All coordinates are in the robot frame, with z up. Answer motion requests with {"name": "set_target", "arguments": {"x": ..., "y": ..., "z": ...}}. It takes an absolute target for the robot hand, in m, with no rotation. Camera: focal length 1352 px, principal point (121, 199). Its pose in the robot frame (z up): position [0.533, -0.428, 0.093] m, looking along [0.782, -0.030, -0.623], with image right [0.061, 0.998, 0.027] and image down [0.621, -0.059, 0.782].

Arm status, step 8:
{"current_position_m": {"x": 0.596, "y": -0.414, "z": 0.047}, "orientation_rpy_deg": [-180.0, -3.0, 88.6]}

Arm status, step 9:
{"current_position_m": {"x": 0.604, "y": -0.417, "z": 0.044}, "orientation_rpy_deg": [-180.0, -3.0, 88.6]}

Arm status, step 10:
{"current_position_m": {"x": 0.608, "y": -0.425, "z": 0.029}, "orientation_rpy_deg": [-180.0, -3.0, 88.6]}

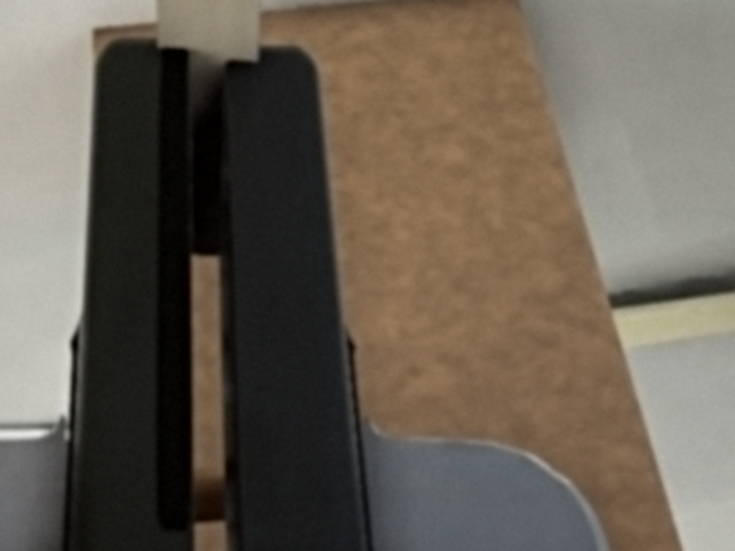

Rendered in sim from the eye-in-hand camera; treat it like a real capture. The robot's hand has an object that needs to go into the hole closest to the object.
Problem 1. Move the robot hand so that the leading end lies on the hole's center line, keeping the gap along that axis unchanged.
{"name": "set_target", "arguments": {"x": 0.608, "y": -0.426, "z": 0.033}}
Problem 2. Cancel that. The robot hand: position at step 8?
{"x": 0.596, "y": -0.414, "z": 0.047}
